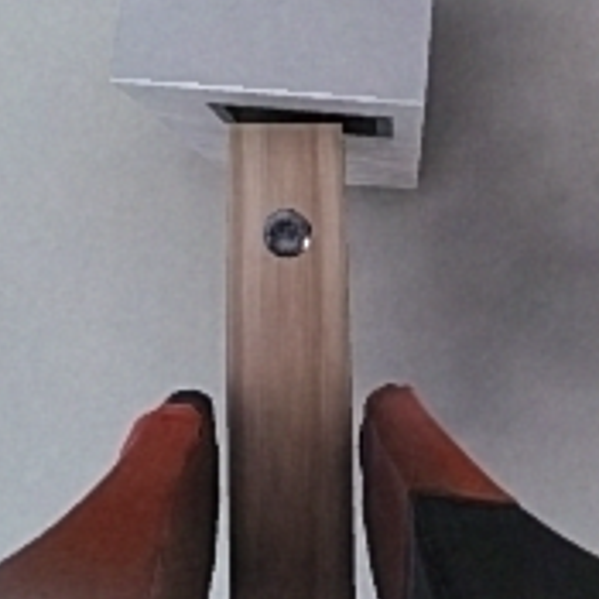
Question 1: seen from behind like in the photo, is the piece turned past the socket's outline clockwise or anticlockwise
clockwise
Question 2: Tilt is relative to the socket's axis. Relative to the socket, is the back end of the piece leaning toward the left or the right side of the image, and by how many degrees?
Toward the right side, 7 degrees
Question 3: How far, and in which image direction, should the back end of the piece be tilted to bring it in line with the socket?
7° to the left
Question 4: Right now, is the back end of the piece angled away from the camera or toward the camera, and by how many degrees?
Toward the camera, 9 degrees
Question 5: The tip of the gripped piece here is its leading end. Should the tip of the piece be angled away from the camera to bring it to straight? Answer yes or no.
no
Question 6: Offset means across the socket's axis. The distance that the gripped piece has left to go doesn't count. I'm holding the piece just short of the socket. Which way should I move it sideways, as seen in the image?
Right.
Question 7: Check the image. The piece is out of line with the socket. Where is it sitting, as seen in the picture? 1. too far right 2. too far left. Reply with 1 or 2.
2
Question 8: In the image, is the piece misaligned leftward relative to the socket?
Yes
